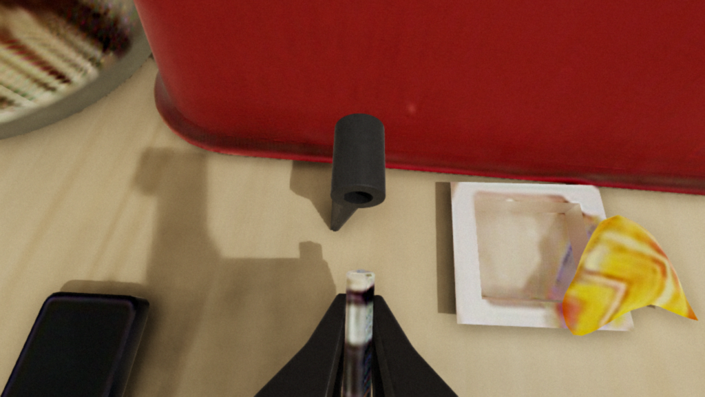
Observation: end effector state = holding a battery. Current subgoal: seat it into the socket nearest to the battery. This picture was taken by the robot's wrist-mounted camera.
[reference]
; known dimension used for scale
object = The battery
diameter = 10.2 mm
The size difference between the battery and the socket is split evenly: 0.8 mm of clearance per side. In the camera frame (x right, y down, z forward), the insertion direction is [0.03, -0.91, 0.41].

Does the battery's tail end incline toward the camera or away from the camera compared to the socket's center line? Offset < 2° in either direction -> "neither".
away
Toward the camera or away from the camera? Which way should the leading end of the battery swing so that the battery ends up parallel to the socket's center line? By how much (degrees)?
away, 20.2°
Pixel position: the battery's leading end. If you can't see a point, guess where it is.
[360, 269]
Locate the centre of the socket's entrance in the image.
[358, 197]
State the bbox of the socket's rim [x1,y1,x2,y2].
[343, 191, 372, 203]
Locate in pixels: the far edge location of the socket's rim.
[358, 203]
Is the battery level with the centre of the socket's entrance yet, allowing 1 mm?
no
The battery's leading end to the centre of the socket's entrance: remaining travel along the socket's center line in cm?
2.85 cm
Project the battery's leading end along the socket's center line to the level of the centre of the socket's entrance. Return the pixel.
[361, 197]
